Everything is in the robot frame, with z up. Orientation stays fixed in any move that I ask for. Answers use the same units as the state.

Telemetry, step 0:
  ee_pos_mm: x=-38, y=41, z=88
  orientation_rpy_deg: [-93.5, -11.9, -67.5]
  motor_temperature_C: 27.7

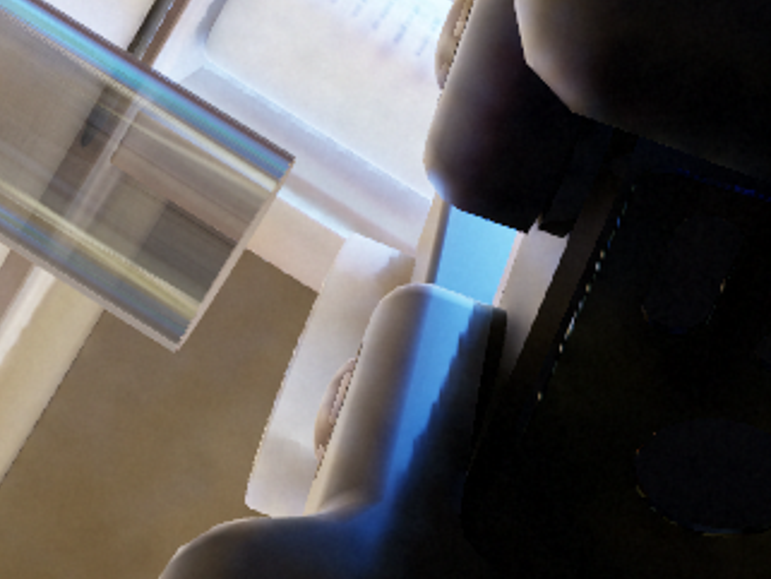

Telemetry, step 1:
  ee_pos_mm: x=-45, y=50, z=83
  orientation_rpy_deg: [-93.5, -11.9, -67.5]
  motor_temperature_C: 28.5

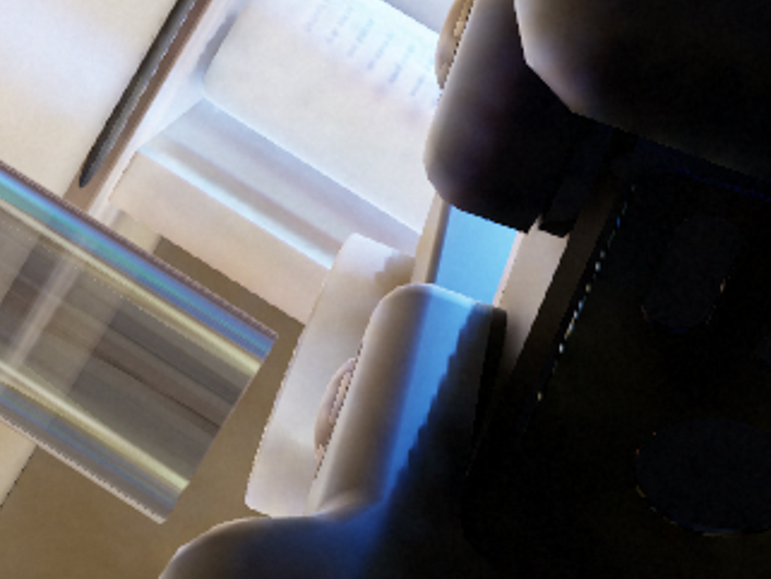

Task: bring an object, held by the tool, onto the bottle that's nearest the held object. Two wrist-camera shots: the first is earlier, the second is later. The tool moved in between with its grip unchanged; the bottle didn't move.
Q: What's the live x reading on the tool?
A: -45
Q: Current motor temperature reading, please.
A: 28.5 C
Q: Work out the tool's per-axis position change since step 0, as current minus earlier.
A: x=-7, y=9, z=-5
